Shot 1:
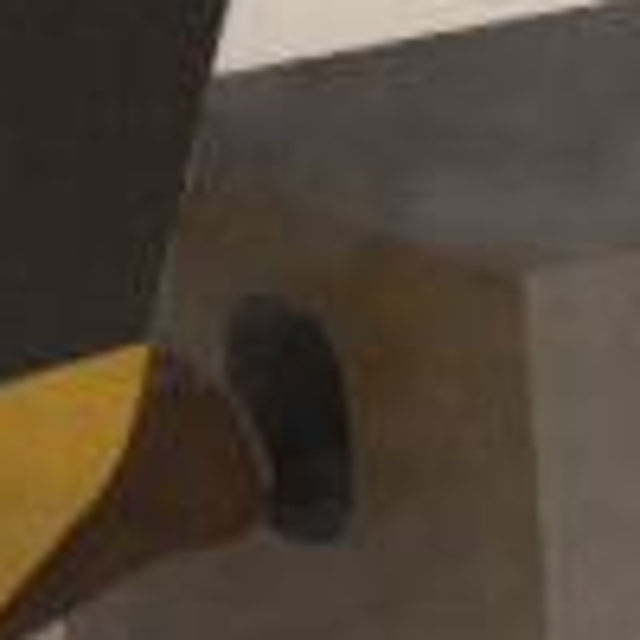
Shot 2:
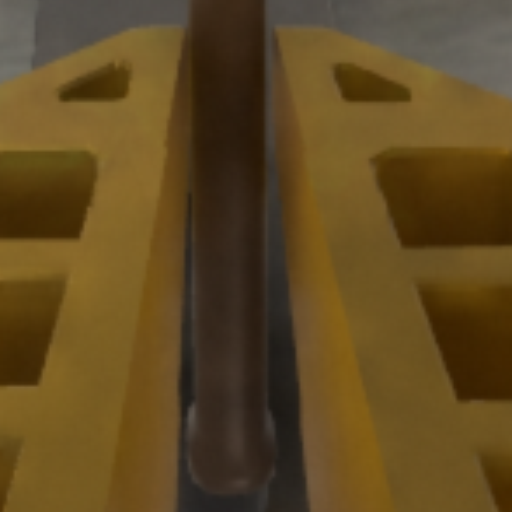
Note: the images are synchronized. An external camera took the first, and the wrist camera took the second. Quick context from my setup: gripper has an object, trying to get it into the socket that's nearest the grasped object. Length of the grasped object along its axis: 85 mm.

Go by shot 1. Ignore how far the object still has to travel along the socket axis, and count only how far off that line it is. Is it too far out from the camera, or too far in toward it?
Too far out from the camera, 2 mm.

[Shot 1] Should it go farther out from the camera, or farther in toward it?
Farther in toward the camera, 2 mm.

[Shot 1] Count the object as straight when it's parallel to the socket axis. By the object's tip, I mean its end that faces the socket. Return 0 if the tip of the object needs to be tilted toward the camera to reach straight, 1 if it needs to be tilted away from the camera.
1

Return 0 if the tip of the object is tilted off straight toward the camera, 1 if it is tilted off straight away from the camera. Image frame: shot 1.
0

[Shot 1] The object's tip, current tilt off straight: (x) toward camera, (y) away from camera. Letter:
x

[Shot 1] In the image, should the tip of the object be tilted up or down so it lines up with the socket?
down

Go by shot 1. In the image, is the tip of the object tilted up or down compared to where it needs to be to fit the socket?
up

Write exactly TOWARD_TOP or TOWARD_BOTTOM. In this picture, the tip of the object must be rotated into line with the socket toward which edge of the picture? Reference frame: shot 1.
TOWARD_BOTTOM
